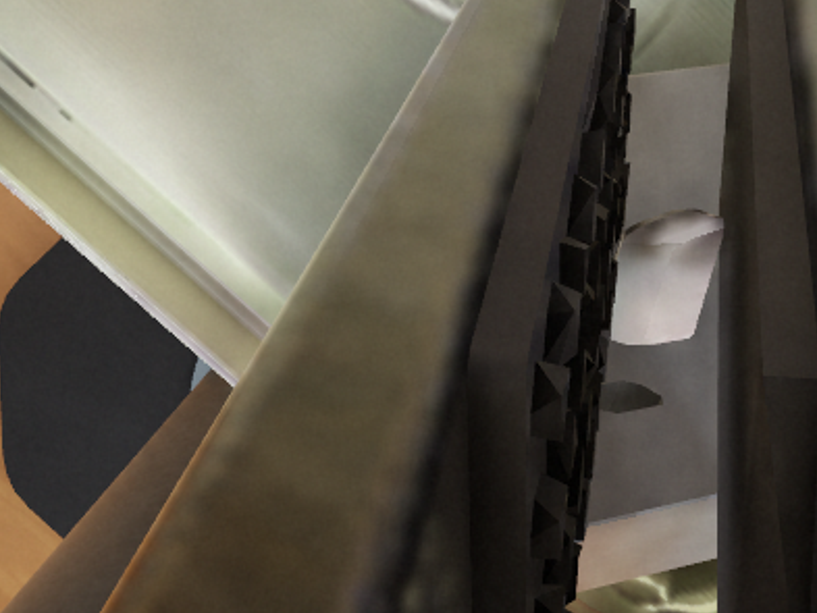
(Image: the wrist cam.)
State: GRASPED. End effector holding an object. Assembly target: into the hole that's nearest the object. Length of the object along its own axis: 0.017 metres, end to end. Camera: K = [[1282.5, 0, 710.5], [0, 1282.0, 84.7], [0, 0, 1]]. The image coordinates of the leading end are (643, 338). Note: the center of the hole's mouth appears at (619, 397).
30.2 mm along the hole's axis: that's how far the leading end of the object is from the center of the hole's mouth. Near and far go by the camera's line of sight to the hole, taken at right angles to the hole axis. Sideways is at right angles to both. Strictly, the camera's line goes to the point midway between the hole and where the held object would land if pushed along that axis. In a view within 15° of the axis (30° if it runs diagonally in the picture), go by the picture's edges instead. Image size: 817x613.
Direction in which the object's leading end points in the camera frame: [-0.18, 0.62, 0.76]
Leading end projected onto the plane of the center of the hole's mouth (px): (591, 459)
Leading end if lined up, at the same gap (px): (675, 265)
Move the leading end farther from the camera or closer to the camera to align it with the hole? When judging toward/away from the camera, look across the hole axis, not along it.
Farther
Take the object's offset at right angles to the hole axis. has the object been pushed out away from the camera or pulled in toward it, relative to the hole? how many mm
pulled in toward the camera, 7 mm
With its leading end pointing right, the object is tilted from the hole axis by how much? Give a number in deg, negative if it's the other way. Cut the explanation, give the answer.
3
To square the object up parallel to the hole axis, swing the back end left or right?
Right
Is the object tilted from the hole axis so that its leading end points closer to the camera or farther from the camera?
Closer
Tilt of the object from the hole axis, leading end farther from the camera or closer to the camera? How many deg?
Closer, 5°
